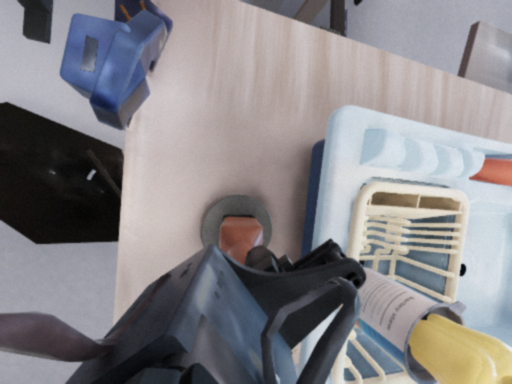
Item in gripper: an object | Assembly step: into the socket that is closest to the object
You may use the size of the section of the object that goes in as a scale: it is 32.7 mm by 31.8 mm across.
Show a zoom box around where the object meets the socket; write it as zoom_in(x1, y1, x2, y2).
zoom_in(190, 170, 300, 280)
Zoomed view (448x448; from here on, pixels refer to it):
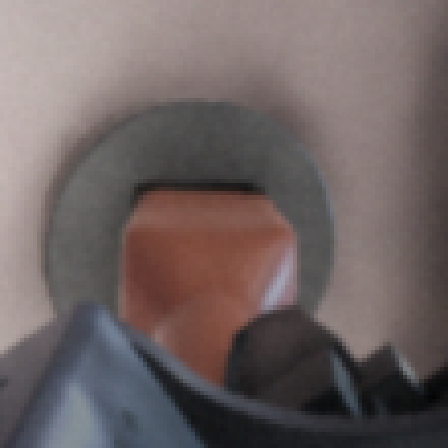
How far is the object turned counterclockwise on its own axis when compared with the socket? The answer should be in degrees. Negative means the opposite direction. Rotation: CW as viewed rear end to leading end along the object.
1.7
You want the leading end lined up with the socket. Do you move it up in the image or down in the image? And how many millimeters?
Up, 0.1 mm
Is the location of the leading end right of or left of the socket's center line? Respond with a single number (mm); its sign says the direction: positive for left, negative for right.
0.1
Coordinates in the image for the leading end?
(204, 256)
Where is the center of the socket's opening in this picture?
(197, 249)
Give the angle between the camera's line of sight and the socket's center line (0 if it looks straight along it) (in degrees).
18.8 deg
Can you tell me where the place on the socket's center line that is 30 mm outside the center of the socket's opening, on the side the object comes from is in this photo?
(230, 279)
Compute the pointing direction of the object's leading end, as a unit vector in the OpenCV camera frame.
[-0.08, -0.11, 0.99]
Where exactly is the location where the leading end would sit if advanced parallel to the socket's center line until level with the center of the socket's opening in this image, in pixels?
(197, 249)
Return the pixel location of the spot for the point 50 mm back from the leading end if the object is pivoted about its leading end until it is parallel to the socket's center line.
(269, 315)
